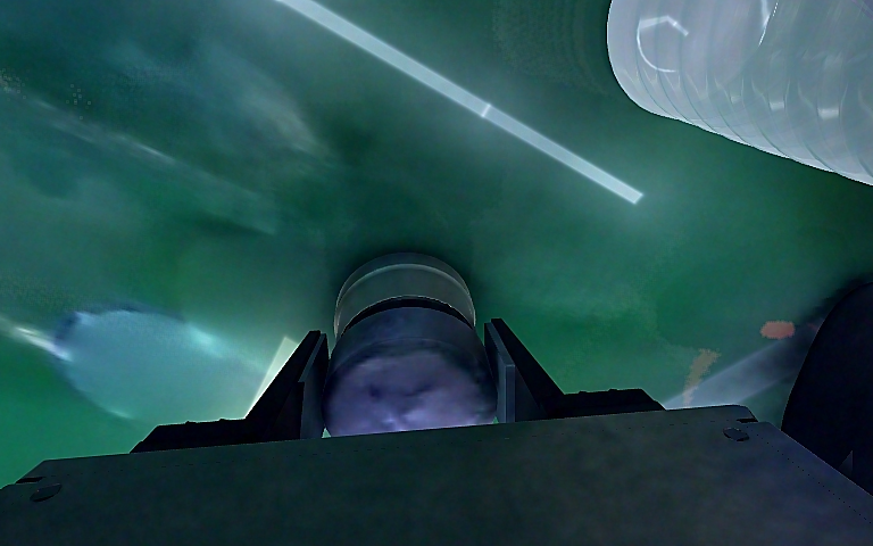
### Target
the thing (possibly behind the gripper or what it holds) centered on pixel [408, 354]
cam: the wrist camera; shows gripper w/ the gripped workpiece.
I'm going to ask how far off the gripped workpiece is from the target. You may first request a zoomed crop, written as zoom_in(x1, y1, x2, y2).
zoom_in(290, 240, 540, 490)
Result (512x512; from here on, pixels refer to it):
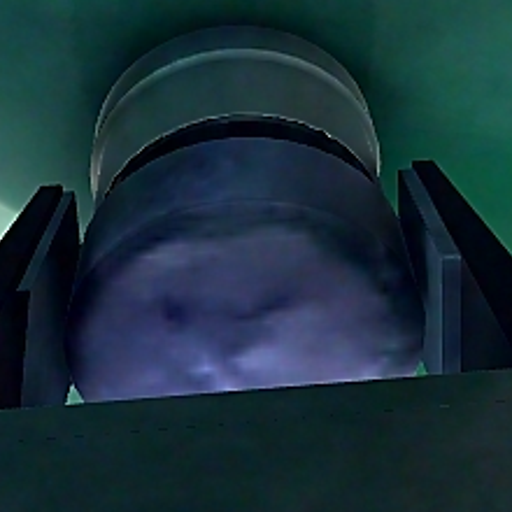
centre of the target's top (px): (242, 233)
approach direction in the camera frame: [-0.11, -0.50, 0.86]
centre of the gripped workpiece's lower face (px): (245, 273)
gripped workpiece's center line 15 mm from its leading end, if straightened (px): (249, 332)

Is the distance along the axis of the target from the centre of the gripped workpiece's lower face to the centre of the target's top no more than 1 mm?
no
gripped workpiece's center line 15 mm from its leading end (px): (247, 331)

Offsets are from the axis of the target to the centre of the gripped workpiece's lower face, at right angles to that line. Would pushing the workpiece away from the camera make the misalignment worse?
Yes

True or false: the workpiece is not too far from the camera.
False
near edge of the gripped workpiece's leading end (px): (234, 137)
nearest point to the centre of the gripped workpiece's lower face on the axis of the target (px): (244, 262)

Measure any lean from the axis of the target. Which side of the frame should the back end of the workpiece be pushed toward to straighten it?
Right

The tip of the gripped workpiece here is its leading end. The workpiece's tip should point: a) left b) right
a
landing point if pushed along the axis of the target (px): (242, 243)
